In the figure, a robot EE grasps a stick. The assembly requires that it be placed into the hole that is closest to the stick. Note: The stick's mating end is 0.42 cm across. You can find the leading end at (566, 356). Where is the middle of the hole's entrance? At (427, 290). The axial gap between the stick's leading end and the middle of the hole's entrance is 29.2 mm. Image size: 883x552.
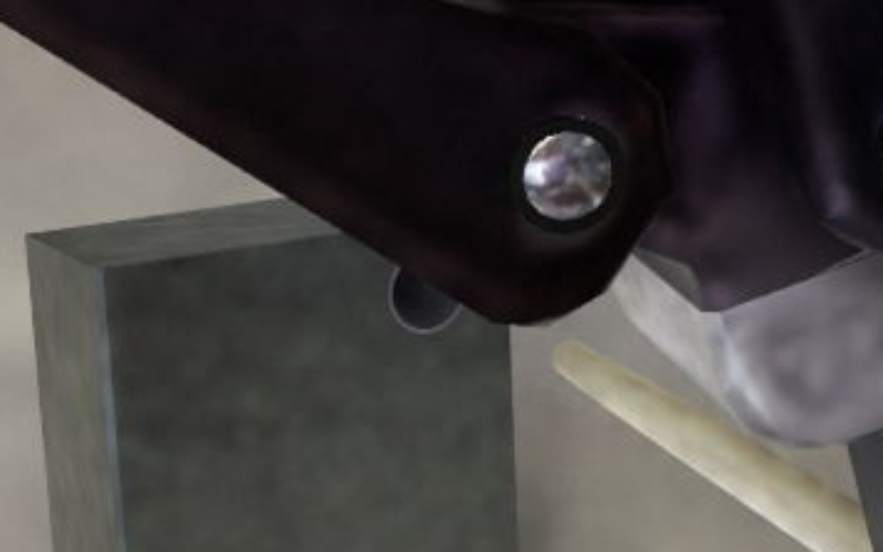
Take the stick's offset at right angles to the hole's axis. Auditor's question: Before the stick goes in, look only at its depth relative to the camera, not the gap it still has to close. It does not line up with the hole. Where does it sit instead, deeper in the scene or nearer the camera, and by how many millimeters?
Deeper in the scene, 1.2 mm

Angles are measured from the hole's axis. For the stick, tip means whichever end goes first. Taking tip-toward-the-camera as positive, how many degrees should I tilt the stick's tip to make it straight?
12 degrees

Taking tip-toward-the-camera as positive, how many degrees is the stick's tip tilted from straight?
-12 degrees

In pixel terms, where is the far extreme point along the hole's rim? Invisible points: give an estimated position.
(459, 302)

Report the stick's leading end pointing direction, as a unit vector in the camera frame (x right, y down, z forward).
[-0.22, -0.21, 0.95]

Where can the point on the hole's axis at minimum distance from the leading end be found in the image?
(561, 341)

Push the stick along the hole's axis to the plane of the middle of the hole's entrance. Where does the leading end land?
(432, 303)
